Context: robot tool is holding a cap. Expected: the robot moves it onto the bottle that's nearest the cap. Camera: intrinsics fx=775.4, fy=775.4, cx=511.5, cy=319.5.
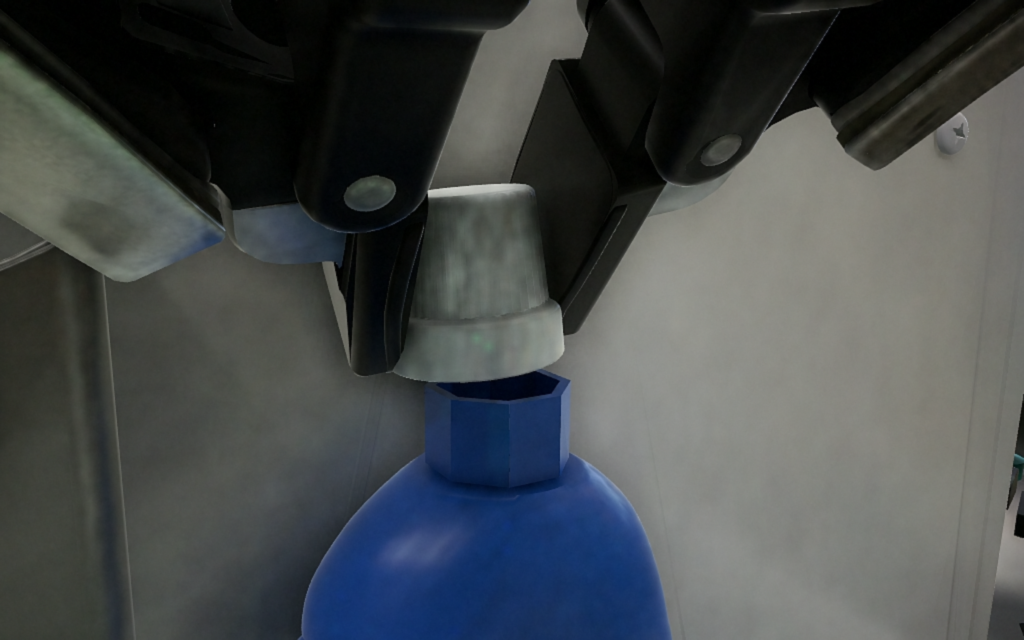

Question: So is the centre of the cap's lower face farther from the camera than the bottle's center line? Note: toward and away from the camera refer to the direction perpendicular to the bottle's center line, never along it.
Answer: yes
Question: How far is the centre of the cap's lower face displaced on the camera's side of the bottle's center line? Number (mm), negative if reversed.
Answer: -5.6
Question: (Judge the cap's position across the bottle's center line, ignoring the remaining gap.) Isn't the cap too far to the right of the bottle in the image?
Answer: No
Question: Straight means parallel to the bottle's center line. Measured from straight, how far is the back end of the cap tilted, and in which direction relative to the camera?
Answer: 3°, toward the camera
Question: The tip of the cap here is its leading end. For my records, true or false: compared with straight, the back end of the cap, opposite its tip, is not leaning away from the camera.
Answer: True
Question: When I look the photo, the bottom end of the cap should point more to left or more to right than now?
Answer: left
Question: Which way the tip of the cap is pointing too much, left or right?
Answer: It points too much to the right.
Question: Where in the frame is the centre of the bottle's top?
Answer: x=499, y=382
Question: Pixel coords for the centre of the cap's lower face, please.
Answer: x=476, y=357
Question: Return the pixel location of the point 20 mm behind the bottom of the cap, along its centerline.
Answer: x=462, y=217
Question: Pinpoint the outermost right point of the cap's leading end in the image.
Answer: x=564, y=349
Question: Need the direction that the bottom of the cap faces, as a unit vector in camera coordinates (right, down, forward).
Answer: [0.09, 0.97, 0.24]
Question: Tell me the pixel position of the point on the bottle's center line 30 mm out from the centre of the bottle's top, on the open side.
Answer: x=500, y=158
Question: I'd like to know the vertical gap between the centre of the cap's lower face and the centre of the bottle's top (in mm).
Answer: 2.2 mm
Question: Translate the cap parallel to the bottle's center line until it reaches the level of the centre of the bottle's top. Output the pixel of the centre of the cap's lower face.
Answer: x=476, y=372
